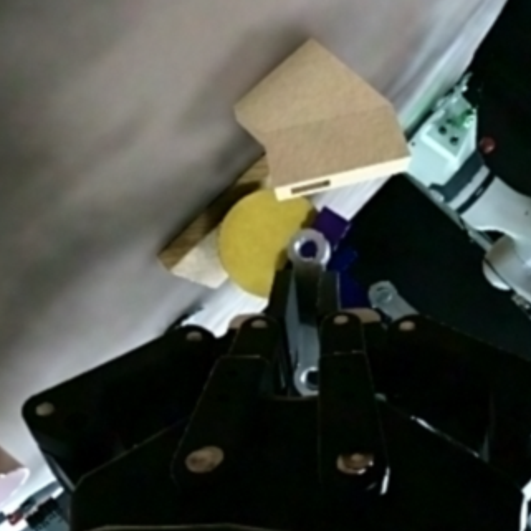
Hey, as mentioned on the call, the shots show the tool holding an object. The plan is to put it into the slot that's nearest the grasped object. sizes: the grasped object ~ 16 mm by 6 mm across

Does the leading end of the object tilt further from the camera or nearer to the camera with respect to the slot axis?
nearer
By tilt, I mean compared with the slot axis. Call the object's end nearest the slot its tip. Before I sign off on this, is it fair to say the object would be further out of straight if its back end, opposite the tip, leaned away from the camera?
Yes
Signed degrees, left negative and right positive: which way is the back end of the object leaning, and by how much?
-11.3°
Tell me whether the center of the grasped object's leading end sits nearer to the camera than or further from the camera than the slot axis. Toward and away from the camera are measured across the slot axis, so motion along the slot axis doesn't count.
nearer
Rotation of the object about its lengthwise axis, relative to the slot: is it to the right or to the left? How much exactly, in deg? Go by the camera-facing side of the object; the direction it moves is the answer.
left, 11.9°
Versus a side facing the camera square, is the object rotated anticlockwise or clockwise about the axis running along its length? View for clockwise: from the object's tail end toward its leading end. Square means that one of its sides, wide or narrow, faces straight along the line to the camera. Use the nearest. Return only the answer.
anticlockwise
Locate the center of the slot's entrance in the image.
(310, 187)
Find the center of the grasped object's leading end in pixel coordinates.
(307, 229)
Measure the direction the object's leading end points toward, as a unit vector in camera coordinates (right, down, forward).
[-0.05, -0.96, 0.26]
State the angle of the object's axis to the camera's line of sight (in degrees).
82.4°
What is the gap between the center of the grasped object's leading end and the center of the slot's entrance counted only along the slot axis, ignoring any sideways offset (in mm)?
20.3 mm
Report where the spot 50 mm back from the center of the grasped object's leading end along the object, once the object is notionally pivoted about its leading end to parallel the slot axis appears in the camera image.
(338, 352)
